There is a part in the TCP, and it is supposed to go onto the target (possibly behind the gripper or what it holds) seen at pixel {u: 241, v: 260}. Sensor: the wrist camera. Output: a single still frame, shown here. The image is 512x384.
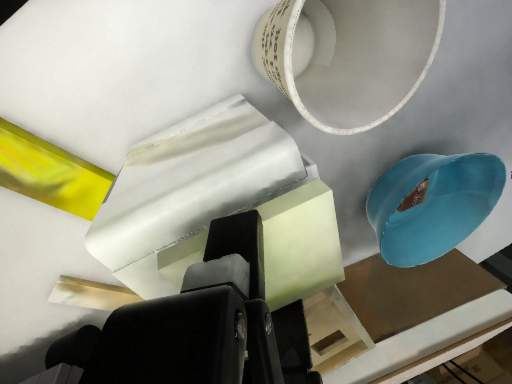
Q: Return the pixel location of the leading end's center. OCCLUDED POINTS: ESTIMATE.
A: (262, 261)

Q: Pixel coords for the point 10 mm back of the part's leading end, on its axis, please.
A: (267, 276)

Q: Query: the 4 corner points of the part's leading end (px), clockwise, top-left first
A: (151, 255), (318, 177), (339, 264), (223, 317)

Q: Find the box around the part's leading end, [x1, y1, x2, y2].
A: [151, 177, 339, 317]

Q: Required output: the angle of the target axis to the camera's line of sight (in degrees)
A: 48.3°

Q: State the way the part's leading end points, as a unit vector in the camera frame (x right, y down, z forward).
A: [-0.25, -0.58, 0.78]

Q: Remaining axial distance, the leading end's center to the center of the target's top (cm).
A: 1.28 cm

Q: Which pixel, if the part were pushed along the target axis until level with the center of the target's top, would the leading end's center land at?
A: (255, 244)

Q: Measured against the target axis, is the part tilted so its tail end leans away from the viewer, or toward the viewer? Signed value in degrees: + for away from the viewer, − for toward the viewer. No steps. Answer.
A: 4.7

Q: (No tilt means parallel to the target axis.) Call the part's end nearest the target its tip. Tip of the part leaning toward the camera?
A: Yes

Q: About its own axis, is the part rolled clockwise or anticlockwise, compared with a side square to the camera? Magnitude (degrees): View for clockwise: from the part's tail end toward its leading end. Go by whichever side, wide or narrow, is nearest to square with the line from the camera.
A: anticlockwise, 7.9°

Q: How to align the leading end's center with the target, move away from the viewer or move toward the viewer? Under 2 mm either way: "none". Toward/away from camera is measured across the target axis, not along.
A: away

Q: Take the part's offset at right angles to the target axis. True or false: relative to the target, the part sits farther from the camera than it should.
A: False
